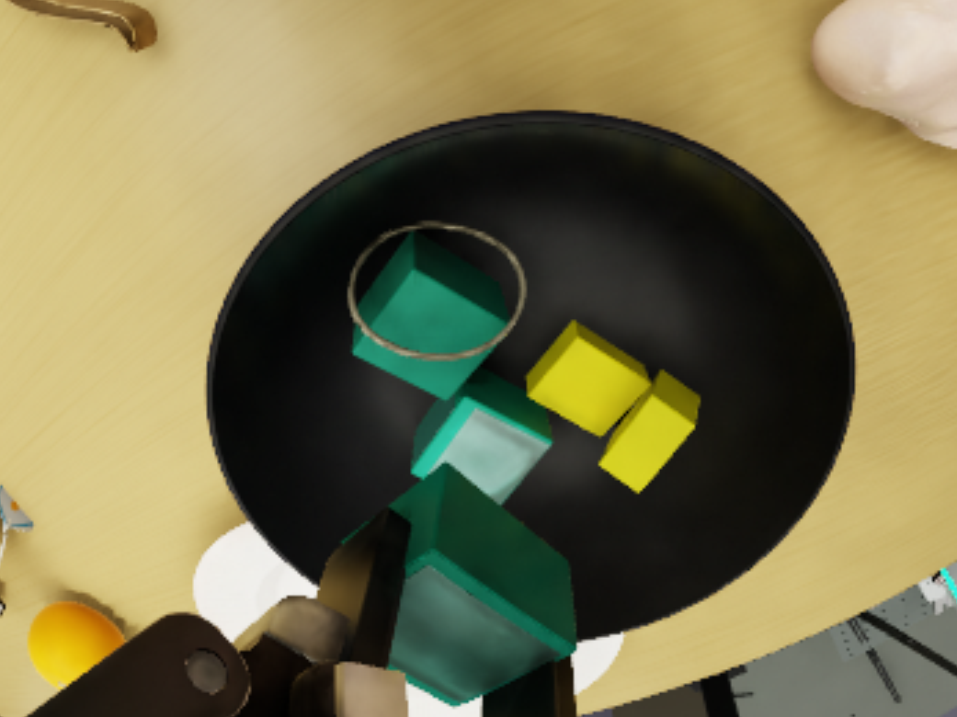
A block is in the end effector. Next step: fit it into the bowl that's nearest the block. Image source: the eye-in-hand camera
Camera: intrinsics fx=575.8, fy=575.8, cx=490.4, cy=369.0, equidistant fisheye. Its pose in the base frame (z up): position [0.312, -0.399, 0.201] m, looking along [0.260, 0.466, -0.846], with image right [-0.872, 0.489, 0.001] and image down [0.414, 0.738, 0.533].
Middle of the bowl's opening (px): [541, 474]
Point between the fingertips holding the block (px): [453, 589]
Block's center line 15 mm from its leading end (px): [449, 601]
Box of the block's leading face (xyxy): [340, 458, 570, 624]
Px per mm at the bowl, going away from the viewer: 3.0
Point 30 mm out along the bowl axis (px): [550, 570]
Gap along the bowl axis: 18.6 mm
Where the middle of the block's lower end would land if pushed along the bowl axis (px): [457, 497]
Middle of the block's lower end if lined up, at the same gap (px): [546, 530]

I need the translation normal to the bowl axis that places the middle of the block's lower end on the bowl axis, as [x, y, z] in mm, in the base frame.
[-22.1, 3.3, 0.0]

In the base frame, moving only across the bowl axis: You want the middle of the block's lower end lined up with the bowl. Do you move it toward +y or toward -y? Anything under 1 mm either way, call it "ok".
+y

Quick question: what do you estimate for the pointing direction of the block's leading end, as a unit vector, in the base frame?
[0.03, 0.10, -0.99]

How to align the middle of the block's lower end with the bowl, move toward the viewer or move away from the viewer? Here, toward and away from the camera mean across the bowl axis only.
Toward

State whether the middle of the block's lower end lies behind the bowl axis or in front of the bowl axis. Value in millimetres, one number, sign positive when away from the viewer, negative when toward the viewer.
7.5

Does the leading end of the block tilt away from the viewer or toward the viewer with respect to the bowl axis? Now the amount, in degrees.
6 degrees away

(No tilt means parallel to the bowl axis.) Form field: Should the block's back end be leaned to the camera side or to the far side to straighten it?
The back end should be leaned 6° to the far side.

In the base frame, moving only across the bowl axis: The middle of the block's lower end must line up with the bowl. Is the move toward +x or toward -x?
-x

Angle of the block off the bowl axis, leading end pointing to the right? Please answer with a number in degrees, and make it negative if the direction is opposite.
1
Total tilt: 6 degrees
